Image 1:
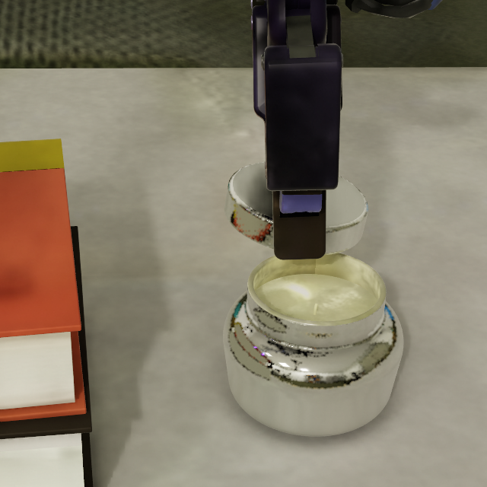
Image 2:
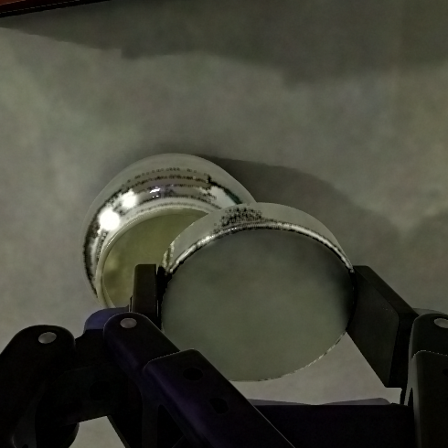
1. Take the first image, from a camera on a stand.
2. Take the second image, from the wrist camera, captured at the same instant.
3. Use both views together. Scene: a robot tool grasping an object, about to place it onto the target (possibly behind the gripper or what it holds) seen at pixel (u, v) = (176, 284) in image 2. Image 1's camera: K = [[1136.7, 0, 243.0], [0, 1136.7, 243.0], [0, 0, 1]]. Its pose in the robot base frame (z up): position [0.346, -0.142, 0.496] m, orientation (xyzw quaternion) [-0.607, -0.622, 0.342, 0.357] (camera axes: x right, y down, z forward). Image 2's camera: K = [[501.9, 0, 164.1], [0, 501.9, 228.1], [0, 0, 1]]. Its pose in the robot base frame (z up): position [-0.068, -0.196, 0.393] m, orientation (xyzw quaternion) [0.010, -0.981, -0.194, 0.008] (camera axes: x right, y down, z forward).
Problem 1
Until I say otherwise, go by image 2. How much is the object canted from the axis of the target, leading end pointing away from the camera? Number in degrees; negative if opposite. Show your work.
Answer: Leading end at (249, 286)
10 mm back along its center line: (255, 305)
If it were straight, that would be at (255, 301)
The difference has a component of 3.5 px away from the camera
At about 2.71 px/mm, that's 3.5 / 2.71 = 1.3 mm
Its rear end leans asin(1.3 / 10) = 7° that way, so its leading end points towards the camera
Answer: -7
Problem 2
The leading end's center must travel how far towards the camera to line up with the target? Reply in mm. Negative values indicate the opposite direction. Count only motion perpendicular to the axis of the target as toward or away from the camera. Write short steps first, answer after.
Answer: Image 2: leading end at (249, 286), target at (176, 284)
Image 1: leading end at (293, 218), target at (316, 284)
Let g be the gap along the axis, d the offset away from image 2's camera, and s the offset to the right in image 2
s ≈ 25.4 mm
In image 2 it looks 2.2 mm out along the axis: 0.48 g + 0.87 d - 0.12 s = 2.2
In image 1 it looks 28.7 mm out along the axis: 0.84 g + 0.17 d + 0.51 s = 28.7
Solving: g = 19.7 mm, d = -4.9 mm
Answer: -4.9
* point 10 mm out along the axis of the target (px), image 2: (177, 298)
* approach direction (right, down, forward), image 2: [-0.01, -0.38, 0.92]
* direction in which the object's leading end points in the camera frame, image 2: [-0.02, -0.50, 0.87]
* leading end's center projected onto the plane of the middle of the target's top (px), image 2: (240, 260)
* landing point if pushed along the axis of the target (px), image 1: (291, 255)
